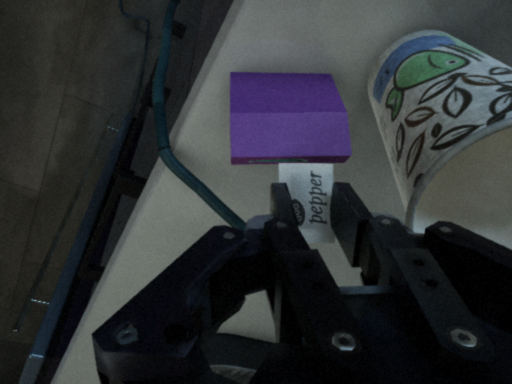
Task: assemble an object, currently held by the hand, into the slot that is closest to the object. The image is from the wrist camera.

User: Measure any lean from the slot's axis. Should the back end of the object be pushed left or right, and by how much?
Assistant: Right, 3.0°
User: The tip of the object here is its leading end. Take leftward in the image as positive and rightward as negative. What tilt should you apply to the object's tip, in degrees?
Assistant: 3.0°
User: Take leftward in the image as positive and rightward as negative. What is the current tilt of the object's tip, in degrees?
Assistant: -3.0°
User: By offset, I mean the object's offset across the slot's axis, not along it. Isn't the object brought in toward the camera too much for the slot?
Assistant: Yes
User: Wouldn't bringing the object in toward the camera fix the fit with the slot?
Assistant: No
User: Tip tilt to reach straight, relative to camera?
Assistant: 6.3° away from the camera.
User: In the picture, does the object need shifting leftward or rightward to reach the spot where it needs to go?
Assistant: It needs shifting leftward.
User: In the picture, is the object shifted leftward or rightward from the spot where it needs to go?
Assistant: It's shifted rightward.
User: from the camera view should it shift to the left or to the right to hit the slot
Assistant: to the left
